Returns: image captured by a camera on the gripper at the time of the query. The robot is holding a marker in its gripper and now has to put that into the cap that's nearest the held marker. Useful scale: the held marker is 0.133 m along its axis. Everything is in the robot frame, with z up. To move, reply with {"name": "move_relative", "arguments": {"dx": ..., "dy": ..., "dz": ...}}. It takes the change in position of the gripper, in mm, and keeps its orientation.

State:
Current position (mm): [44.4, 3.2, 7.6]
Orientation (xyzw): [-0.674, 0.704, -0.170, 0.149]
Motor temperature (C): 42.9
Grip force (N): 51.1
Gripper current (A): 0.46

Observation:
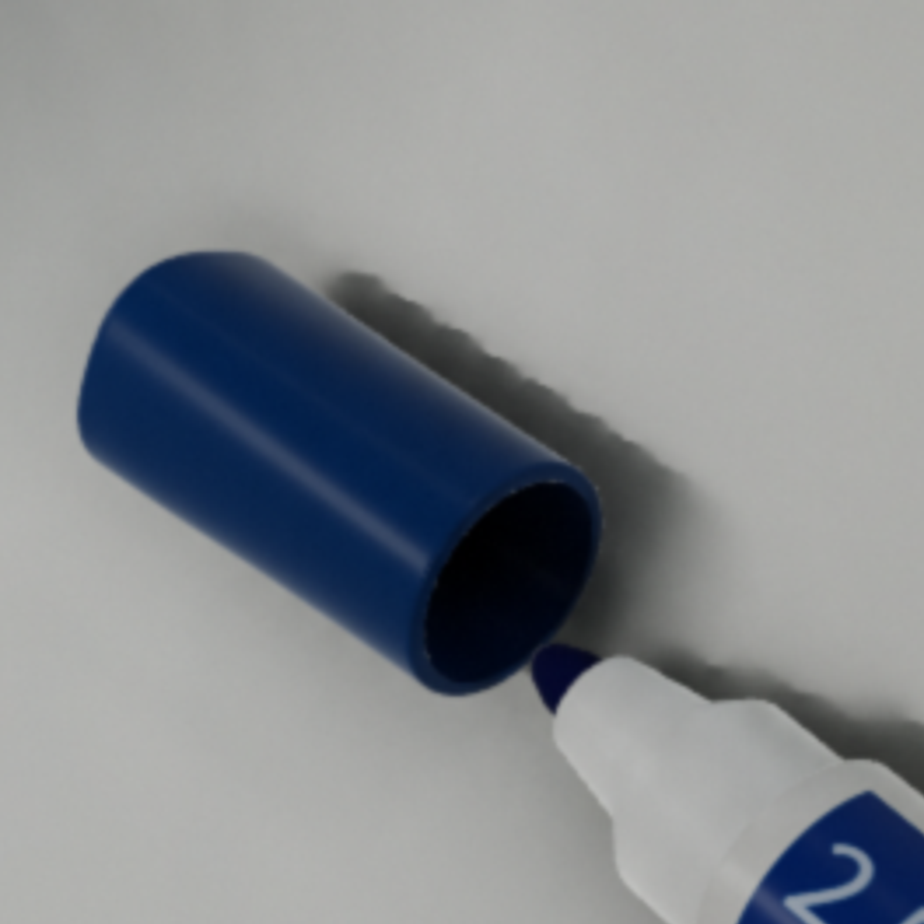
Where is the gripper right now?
[44.4, 3.2, 7.6]

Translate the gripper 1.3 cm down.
{"name": "move_relative", "arguments": {"dx": 0.0, "dy": 0.0, "dz": -13.0}}
